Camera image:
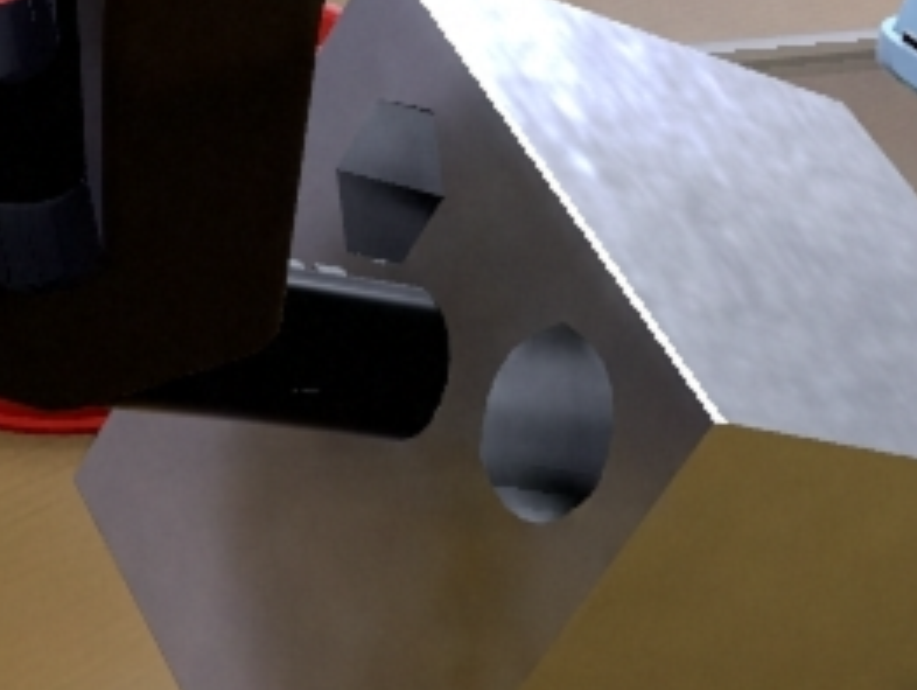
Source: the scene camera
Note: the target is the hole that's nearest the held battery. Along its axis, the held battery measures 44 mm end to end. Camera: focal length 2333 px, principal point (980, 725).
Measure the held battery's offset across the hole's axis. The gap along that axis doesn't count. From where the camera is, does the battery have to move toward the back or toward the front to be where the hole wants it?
front
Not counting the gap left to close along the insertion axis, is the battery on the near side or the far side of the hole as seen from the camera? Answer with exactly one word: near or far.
far
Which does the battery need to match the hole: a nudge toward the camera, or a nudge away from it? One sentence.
It needs a nudge toward the camera.
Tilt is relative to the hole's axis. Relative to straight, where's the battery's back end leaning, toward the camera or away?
It's leaning away from the camera.
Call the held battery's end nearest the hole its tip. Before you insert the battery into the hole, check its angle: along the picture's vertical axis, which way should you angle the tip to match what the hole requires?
Down
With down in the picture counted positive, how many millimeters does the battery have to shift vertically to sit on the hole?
2.4 mm
